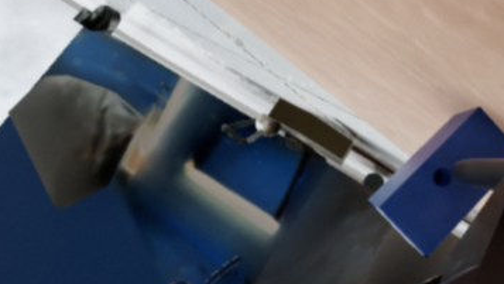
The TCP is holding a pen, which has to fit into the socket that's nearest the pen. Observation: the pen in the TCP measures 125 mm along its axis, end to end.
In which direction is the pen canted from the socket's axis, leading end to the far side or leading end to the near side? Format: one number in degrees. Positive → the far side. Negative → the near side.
0
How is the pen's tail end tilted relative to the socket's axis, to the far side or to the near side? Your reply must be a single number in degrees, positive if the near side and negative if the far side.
0
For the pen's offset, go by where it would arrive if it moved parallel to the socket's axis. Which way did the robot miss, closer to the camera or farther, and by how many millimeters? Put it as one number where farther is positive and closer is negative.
+1.2 mm
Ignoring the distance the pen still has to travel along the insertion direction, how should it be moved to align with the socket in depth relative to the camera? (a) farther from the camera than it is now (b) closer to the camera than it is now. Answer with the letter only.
b
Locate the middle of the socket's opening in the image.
[442, 177]
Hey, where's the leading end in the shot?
[449, 170]
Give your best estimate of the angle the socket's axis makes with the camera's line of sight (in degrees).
17
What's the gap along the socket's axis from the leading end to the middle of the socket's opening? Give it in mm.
4.4 mm
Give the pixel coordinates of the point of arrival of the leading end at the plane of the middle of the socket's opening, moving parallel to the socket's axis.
[445, 170]
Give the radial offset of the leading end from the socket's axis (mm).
3.1
